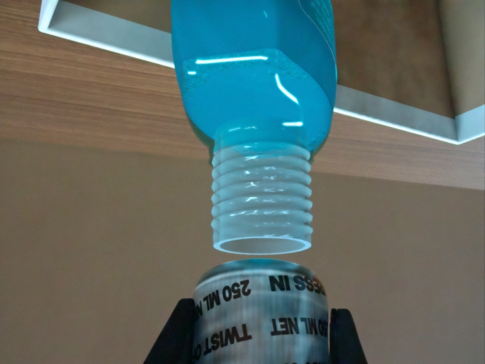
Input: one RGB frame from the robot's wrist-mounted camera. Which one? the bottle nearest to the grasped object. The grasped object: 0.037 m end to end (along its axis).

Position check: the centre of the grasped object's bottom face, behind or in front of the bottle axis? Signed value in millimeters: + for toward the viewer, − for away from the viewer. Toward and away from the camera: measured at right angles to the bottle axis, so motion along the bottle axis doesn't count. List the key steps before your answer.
Leading end at (259, 283), bottle at (262, 246)
Gap along the axis ≈ 8.0 mm
Pushed straight on, it lands at (259, 251)
Its miss has a component of 5.4 px away from the viewer
Scale that way ≈ 0.73 px/mm
Offset = 5.4 / 0.73 = 7.4 mm
=> -7.4
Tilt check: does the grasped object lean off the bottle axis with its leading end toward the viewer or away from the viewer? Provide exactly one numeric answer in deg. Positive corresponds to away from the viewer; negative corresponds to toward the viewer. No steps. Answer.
16
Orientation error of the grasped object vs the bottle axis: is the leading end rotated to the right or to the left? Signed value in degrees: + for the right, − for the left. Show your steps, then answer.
Leading end at (259, 283)
10 mm back along its center line: (259, 322)
If it were straight, that would be at (259, 325)
The difference has a component of 0.2 px to the left
At about 4.14 px/mm, that's 0.2 / 4.14 = 0.0 mm
Its back end leans asin(0.0 / 10) = 0° that way
=> 0
